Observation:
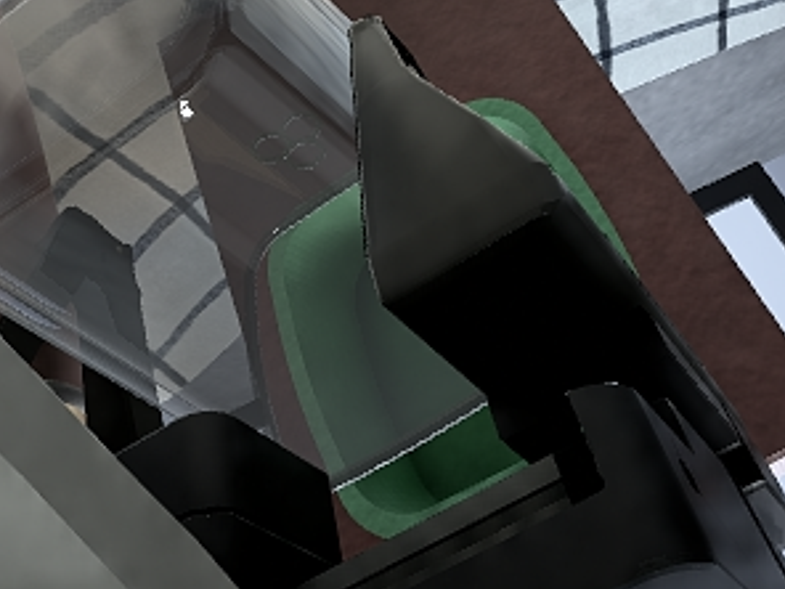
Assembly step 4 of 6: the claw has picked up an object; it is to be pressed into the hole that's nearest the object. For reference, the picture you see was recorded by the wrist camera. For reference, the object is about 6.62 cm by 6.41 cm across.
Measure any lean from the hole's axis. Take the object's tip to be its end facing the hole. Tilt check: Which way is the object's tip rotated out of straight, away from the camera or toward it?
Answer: The tip is rotated 13° toward the camera.

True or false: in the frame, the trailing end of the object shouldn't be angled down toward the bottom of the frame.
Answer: False

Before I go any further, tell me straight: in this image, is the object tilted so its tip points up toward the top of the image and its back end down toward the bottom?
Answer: No

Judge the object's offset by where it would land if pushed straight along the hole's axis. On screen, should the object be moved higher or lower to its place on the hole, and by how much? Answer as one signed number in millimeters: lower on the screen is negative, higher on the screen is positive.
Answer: +5 mm

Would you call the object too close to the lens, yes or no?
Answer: No

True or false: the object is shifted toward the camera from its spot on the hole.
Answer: False

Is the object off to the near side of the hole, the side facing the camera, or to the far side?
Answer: far
